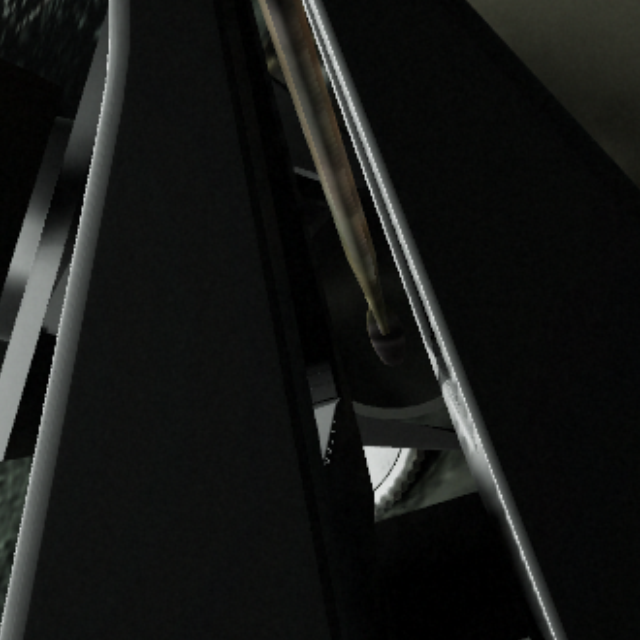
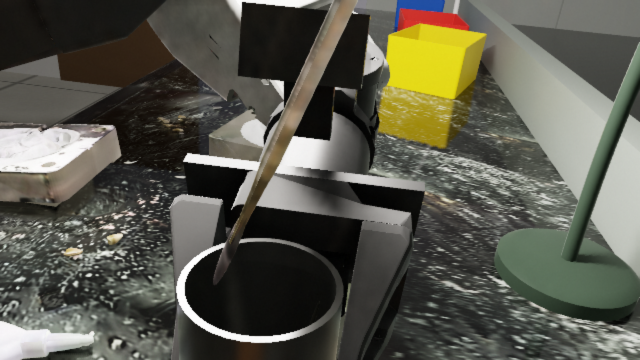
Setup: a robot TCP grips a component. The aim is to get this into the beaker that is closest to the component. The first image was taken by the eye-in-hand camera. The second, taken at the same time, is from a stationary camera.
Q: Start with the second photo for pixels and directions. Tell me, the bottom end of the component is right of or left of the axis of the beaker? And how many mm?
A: 13.3 mm left

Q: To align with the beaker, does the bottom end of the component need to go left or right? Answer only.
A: right

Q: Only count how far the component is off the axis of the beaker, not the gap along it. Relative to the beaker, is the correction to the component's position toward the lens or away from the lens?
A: Away from the lens

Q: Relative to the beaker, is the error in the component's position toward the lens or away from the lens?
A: Toward the lens

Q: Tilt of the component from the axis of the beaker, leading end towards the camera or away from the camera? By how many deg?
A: 8.9° away

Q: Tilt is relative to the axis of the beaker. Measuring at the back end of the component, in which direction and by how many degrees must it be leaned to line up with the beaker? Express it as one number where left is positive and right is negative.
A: +18.3°
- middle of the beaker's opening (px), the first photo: (392, 297)
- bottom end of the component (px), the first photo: (396, 366)
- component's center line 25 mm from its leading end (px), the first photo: (378, 308)
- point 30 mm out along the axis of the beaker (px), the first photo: (340, 272)
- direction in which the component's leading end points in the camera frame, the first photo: [0.13, 0.53, 0.84]
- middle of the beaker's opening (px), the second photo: (261, 282)
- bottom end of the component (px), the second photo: (213, 284)
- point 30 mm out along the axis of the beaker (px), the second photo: (265, 187)
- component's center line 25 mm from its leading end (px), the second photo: (243, 217)
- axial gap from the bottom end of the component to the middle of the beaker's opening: 0.5 mm
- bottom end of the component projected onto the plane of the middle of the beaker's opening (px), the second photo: (213, 285)
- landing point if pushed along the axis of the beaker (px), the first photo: (397, 366)

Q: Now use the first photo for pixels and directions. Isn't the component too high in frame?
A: No

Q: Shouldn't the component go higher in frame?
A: Yes
